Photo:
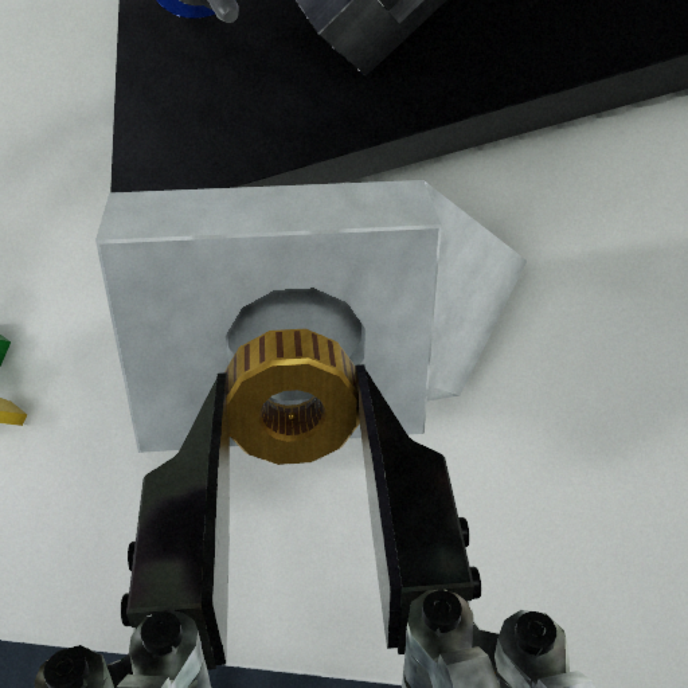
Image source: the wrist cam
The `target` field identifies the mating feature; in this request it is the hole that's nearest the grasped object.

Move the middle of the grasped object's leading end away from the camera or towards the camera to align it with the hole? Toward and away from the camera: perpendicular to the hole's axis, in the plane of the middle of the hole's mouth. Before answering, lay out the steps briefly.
Leading end at [290, 380], hole at [296, 347]
Gap along the axis ≈ 18.9 mm
Pushed straight in, it lands at [286, 330]
Its miss has a component of 17.7 px towards the camera
Scale that way ≈ 3.4 px/mm
Offset = 17.7 / 3.4 = 5.2 mm
Final answer: Away
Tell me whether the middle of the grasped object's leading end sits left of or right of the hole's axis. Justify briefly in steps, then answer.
Leading end at [290, 380], hole at [296, 347]
Gap along the axis ≈ 18.9 mm
Pushed straight in, it lands at [286, 330]
Its miss has a component of 8.5 px left
Scale that way ≈ 4.22 px/mm
Offset = 8.5 / 4.22 = 2.0 mm
Final answer: Left
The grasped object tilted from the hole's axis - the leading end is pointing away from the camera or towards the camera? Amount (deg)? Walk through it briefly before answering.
If it were straight, the grasped object would be seen about 39° from end-on
It's seen about 38° from end-on
Its rear end leans 39 - 38 = 1° towards the camera, so its leading end points away from the camera
Final answer: Away, 1°
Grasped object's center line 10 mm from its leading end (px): [292, 410]
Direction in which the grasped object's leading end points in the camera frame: [-0.09, -0.57, 0.81]
